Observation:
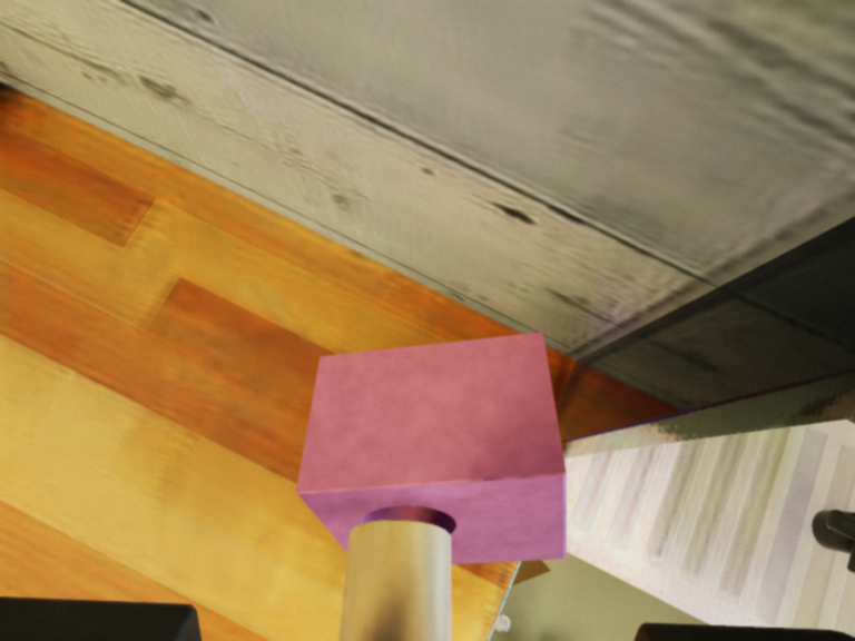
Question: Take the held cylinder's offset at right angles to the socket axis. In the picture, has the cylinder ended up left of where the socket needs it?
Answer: Yes
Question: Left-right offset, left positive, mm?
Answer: 2 mm
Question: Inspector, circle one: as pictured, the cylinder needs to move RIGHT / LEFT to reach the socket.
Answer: Right
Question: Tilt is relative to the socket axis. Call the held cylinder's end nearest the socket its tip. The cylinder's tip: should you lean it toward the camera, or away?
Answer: away
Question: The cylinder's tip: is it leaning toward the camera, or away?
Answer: toward
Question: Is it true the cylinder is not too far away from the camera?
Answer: Yes
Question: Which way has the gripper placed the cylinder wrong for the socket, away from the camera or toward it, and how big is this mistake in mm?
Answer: Toward the camera, 18 mm.
